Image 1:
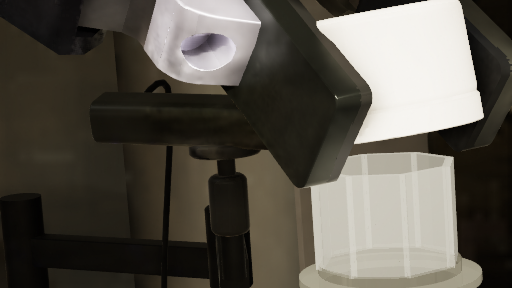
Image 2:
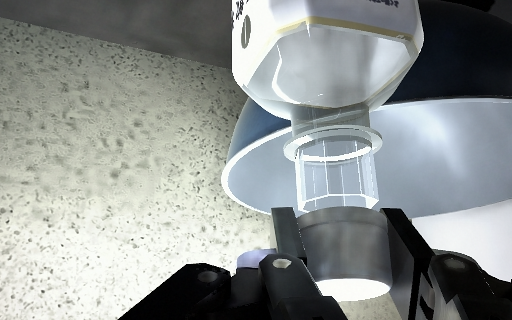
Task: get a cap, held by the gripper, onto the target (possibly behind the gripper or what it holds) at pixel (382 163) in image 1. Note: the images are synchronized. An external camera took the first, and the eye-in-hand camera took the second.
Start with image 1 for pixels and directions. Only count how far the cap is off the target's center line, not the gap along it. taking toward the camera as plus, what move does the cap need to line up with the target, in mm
-2.5 mm

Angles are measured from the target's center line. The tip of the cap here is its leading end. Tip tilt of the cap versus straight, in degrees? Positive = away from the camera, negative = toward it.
-6°

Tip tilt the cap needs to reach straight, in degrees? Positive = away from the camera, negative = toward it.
+6°

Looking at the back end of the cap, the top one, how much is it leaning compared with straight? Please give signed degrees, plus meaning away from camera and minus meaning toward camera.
+6°

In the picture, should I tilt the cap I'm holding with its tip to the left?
Yes

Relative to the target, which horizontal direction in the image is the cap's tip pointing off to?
Right

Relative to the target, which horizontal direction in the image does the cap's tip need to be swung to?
Left

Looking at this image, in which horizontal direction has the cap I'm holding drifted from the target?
To the right.

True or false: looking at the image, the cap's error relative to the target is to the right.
True

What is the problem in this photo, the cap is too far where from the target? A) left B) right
B
